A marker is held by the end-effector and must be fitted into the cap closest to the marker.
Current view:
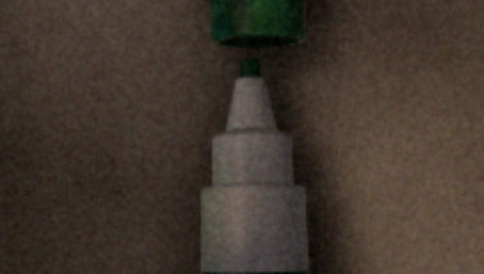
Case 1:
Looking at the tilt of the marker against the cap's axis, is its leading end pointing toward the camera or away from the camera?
Away
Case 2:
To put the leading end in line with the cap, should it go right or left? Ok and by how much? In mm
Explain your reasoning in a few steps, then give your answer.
Leading end at (249, 59), cap at (258, 42)
Gap along the axis ≈ 2.6 mm
Pushed straight in, it lands at (249, 44)
Its miss has a component of 9.4 px left
Scale that way ≈ 5.58 px/mm
Offset = 9.4 / 5.58 = 1.7 mm
So: 1.7 mm right
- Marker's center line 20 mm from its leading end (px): (252, 176)
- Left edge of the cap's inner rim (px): (218, 43)
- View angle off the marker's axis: 77°
